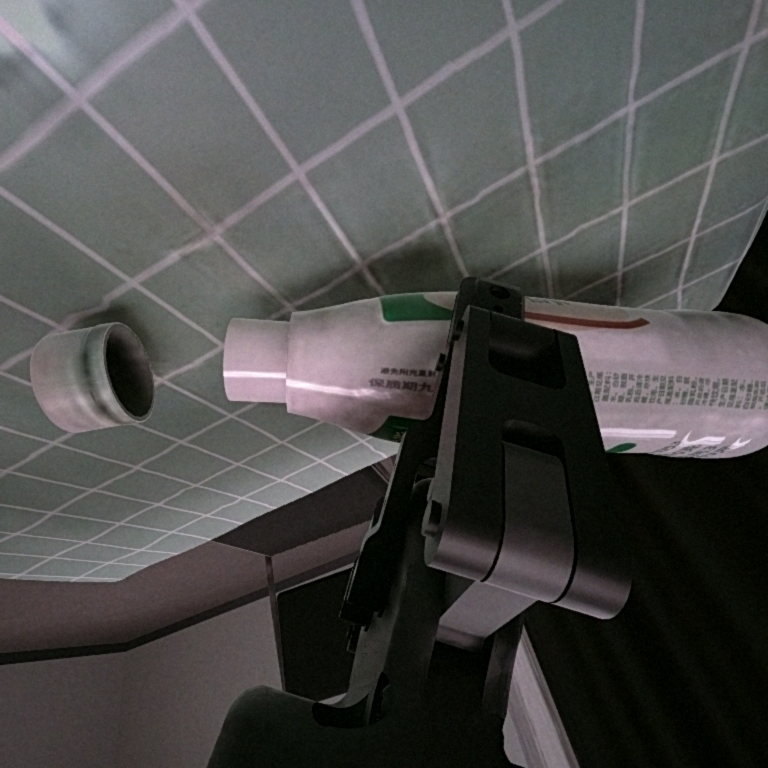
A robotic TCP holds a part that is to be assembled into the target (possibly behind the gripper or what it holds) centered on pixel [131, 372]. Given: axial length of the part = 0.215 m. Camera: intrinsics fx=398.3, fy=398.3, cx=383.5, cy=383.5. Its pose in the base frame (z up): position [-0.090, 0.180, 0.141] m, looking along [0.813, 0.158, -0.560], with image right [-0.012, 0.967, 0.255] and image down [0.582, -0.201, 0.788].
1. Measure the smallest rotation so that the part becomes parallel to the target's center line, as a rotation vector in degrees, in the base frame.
[-11, 0, 9]
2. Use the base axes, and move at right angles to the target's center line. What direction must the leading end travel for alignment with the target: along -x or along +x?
+x
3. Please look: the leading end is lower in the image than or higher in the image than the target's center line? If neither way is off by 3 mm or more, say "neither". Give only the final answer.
neither
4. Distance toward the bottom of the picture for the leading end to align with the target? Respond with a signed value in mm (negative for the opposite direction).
-2
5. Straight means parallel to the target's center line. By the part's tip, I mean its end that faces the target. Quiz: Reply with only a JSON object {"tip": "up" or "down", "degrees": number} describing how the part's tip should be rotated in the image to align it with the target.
{"tip": "down", "degrees": 14}
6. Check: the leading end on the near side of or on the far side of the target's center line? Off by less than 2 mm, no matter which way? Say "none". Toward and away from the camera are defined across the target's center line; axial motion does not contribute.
Near side
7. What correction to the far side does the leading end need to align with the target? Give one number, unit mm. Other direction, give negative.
10
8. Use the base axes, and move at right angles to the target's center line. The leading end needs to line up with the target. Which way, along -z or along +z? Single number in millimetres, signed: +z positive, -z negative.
-8
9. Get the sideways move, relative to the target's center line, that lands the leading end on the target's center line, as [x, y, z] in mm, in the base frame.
[6.0, 0.1, -7.8]
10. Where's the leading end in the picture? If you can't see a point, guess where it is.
(233, 359)
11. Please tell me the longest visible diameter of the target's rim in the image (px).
92 px
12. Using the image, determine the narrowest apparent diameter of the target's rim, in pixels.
41 px
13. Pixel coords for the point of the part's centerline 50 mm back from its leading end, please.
(369, 366)
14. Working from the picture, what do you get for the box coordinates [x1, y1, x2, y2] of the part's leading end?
[223, 317, 241, 400]
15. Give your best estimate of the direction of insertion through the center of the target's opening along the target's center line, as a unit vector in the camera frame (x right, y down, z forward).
[-0.97, 0.19, -0.15]
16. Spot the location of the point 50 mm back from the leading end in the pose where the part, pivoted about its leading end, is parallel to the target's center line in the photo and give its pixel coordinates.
(367, 335)
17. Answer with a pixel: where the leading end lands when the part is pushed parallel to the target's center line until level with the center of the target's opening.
(120, 379)
